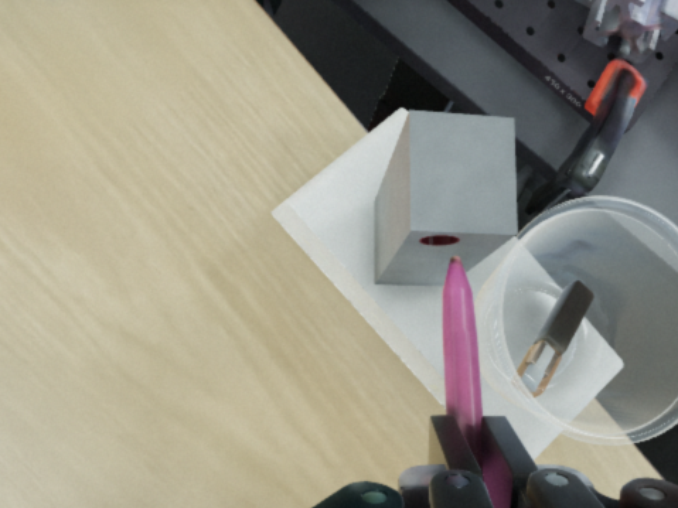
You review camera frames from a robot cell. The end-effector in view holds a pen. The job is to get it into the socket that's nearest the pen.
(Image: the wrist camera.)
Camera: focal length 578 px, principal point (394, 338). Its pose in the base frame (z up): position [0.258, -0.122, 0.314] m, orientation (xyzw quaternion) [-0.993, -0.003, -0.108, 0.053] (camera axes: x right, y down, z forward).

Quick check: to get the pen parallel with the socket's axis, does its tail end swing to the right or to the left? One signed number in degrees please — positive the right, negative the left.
-2
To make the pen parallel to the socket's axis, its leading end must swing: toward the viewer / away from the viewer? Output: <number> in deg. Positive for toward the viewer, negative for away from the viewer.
15
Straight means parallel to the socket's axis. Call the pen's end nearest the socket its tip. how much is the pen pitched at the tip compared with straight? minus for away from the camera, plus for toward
-15°
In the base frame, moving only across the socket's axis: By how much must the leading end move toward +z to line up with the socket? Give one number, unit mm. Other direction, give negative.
-1.6
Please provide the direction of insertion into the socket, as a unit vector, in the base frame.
[0.00, 1.00, 0.00]
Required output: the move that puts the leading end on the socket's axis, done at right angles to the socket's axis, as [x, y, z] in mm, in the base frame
[-4.9, 0.0, -1.6]
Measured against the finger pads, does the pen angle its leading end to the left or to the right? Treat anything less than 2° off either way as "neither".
neither
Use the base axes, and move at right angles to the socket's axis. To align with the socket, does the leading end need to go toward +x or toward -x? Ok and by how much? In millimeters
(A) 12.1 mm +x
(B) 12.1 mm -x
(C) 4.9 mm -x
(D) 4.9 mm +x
C
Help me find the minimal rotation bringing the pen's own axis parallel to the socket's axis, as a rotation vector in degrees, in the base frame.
[15, 0, 3]
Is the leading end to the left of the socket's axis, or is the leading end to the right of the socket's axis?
Right
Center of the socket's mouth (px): (439, 240)
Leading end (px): (455, 256)
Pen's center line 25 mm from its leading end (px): (459, 326)
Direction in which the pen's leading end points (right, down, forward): [-0.01, -0.93, 0.36]
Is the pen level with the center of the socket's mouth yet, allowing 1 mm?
No
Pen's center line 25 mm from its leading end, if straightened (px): (456, 331)
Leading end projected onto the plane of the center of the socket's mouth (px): (454, 240)
